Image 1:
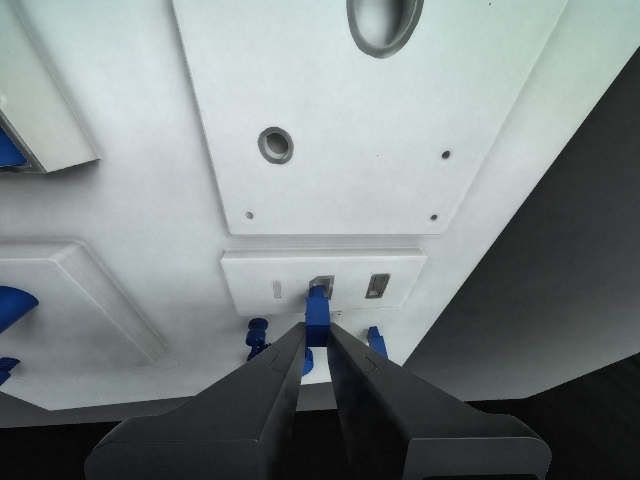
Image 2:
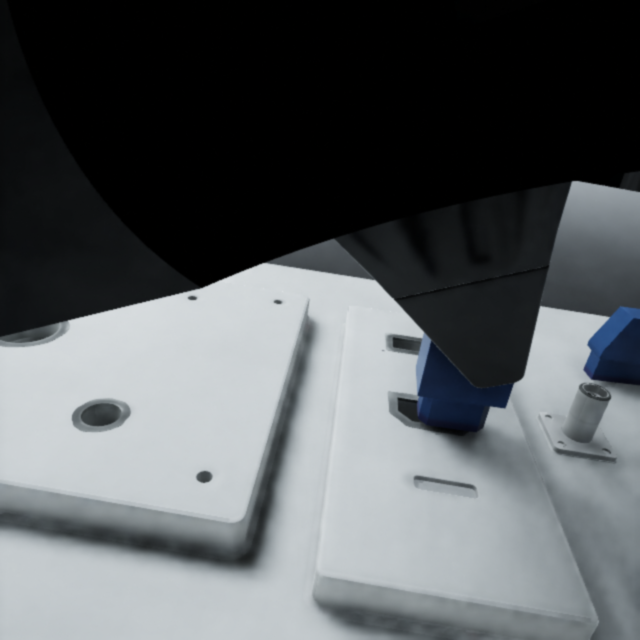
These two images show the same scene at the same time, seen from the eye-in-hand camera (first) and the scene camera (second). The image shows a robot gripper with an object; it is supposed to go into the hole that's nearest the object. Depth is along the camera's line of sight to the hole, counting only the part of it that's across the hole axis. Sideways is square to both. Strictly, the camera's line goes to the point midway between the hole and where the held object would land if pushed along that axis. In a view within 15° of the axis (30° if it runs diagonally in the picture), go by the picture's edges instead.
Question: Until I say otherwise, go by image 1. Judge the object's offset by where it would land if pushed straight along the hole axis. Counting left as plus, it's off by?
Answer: 3.8 mm

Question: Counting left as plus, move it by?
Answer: -3.8 mm

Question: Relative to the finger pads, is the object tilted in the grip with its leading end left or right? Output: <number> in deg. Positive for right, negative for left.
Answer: -1

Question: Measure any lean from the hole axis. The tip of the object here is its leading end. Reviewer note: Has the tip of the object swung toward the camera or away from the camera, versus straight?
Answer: The tip has swung 2° away from the camera.

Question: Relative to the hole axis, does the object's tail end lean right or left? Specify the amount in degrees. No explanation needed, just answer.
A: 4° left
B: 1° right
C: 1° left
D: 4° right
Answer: A

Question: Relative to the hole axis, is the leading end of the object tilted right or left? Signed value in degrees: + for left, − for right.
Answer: -4

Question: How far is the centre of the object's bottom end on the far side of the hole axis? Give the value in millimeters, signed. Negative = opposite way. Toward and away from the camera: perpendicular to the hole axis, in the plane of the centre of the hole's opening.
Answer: 3.5

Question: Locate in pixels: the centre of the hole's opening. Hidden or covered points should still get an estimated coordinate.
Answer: (321, 288)

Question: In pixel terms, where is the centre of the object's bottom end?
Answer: (315, 295)

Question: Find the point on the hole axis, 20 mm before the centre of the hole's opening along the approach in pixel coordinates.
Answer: (325, 318)

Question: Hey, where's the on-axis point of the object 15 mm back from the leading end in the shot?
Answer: (316, 316)

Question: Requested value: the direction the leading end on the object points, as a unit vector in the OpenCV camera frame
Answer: [-0.04, -0.55, 0.83]

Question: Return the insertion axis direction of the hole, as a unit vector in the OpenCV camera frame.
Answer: [-0.11, -0.58, 0.81]

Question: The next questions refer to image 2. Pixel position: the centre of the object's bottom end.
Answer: (449, 418)

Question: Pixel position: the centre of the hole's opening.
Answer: (432, 413)

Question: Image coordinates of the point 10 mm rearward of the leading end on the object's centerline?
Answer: (458, 388)

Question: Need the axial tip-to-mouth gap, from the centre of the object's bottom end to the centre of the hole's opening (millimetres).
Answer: 1.5

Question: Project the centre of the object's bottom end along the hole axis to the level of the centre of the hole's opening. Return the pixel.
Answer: (448, 423)

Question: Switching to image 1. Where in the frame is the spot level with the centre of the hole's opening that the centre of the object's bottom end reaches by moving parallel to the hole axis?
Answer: (315, 293)
